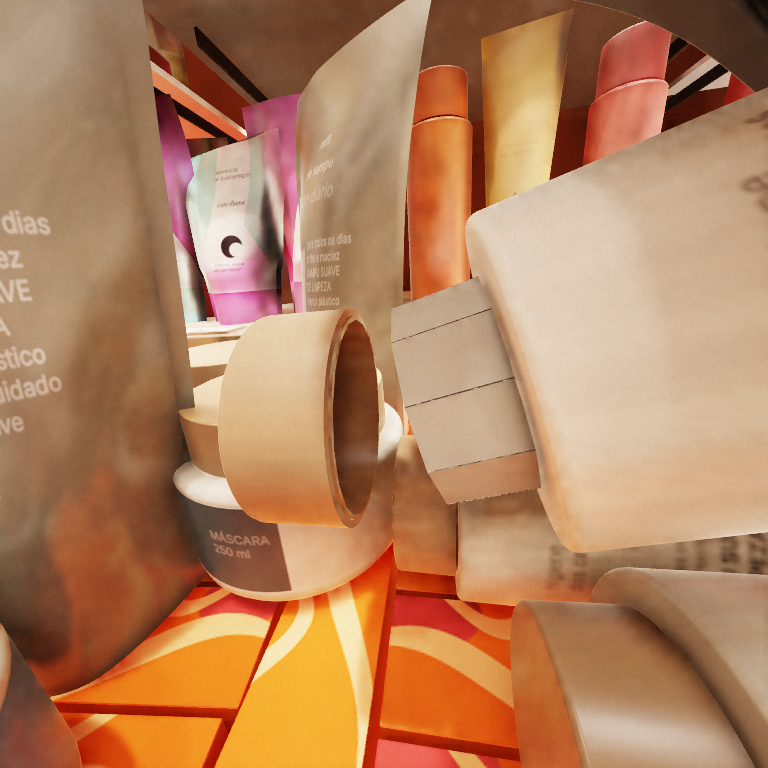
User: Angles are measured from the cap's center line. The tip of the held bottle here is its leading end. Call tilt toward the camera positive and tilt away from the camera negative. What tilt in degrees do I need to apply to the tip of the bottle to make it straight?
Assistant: +9°
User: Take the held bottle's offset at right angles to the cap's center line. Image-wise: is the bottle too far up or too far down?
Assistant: Too far up
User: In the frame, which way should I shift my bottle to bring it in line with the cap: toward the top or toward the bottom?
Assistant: bottom
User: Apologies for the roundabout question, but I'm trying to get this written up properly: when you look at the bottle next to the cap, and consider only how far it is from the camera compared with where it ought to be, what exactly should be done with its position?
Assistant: Move it farther from the camera
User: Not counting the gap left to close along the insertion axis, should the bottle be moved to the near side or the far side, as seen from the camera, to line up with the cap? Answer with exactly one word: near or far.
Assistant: far
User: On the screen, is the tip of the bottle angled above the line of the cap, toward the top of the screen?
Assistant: No
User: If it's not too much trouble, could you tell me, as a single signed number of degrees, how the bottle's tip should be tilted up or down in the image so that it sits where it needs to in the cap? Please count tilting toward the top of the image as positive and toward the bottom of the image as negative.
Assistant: +14°
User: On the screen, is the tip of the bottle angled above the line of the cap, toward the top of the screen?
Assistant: No
